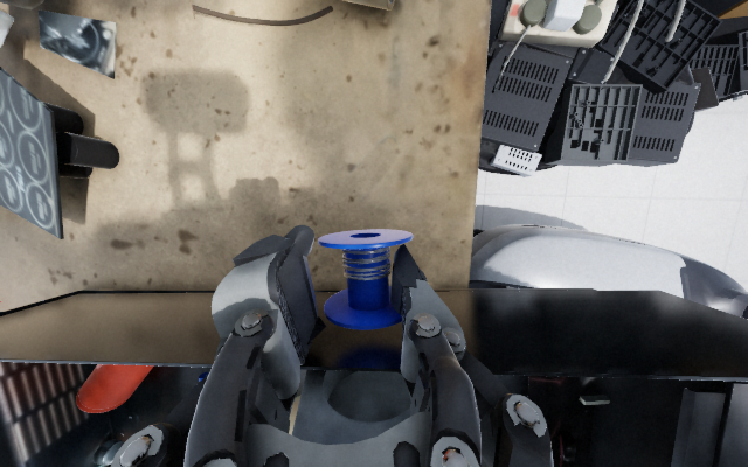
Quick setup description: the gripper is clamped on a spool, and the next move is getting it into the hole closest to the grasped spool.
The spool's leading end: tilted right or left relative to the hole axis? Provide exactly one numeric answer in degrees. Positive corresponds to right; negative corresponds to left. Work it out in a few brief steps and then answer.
Leading end at [369, 304]
30 mm back along its center line: [366, 250]
If it were straight, that would be at [366, 250]
The difference has a component of 0.2 px left
At about 1.92 px/mm, that's 0.2 / 1.92 = 0.1 mm
Its back end leans asin(0.1 / 30) = 0° that way
Final answer: 0
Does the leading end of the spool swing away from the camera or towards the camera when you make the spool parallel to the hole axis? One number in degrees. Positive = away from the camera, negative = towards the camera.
-1
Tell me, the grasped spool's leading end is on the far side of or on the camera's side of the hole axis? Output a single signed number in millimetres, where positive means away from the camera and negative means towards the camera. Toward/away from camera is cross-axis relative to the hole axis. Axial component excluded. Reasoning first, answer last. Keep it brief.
Leading end at [369, 304], hole at [372, 374]
Gap along the axis ≈ 34.1 mm
Pushed straight in, it lands at [372, 362]
Its miss has a component of 12.4 px away from the camera
Scale that way ≈ 1.36 px/mm
Offset = 12.4 / 1.36 = 9.1 mm
Final answer: +9.1
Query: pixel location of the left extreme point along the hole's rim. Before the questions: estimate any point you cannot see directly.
[323, 378]
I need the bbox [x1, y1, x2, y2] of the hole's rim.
[322, 344, 422, 422]
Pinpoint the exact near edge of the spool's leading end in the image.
[370, 330]
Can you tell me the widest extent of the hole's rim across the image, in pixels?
99 px
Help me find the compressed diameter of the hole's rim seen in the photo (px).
77 px
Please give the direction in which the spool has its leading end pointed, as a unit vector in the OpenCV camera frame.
[0.05, 0.99, 0.15]
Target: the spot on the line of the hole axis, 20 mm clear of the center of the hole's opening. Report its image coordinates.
[370, 339]
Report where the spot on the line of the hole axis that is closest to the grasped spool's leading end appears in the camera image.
[369, 312]
